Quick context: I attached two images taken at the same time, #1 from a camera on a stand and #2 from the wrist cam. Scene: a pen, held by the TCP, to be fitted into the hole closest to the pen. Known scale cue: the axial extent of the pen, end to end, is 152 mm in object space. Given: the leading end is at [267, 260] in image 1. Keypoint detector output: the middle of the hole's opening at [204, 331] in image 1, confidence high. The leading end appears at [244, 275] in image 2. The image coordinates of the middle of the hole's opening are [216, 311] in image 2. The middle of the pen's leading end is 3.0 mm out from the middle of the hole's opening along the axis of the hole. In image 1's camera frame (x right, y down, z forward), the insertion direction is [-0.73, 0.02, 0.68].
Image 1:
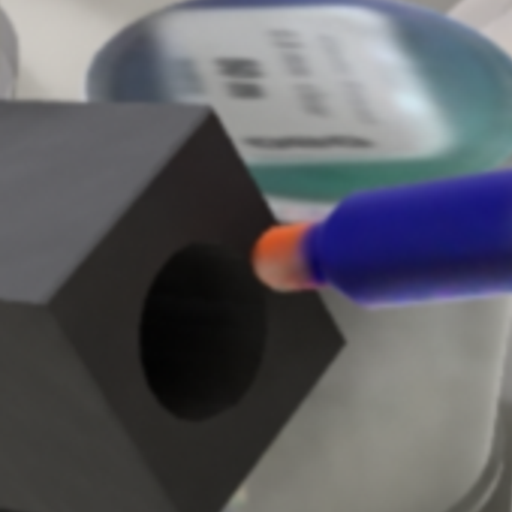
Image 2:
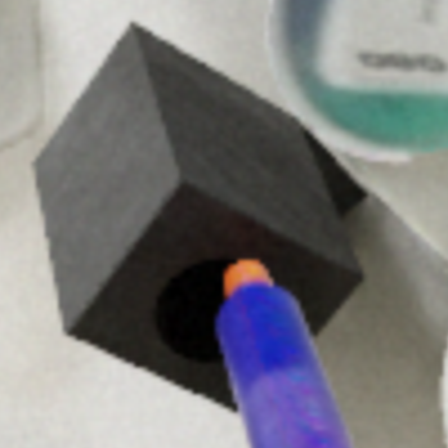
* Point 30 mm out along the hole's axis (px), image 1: [474, 361]
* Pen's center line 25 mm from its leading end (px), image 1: [490, 235]
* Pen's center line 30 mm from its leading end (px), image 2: [287, 401]
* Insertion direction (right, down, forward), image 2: [-0.20, -0.66, 0.73]
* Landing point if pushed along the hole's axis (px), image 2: [240, 261]
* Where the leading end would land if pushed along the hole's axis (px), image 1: [242, 258]
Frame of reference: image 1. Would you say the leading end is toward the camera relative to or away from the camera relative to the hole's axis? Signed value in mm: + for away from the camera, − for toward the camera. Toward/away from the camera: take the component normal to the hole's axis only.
4
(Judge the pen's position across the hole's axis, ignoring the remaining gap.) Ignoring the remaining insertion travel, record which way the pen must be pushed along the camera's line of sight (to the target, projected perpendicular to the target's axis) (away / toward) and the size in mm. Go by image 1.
Toward, 4 mm
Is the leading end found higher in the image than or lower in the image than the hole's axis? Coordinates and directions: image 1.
Higher
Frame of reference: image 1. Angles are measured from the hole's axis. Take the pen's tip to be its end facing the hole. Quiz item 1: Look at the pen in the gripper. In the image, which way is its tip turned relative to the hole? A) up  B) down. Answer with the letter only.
B
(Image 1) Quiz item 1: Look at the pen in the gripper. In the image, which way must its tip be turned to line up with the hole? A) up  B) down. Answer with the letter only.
A
